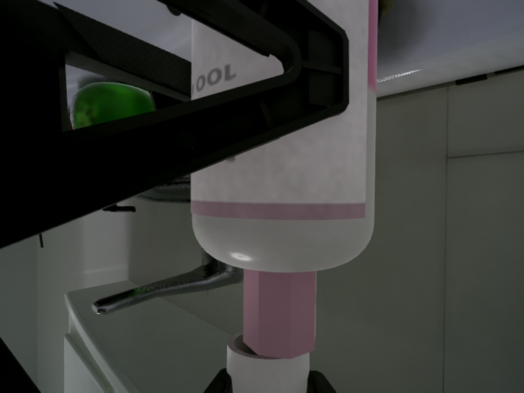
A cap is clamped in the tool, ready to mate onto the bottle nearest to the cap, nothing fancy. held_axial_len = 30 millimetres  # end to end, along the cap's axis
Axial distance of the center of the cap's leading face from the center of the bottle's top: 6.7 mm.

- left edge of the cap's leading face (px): (227, 340)
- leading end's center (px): (268, 341)
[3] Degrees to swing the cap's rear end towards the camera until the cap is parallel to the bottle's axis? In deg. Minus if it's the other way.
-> -7
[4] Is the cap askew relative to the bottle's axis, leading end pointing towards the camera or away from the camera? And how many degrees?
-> away, 7 degrees
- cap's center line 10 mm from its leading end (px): (267, 378)
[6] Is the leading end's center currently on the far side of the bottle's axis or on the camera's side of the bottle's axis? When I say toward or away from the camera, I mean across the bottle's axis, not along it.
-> far side
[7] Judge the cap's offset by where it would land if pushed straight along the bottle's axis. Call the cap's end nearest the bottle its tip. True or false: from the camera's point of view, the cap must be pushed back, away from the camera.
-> False
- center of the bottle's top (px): (280, 339)
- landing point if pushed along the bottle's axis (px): (268, 319)
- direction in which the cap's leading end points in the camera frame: [0.01, -0.99, 0.11]
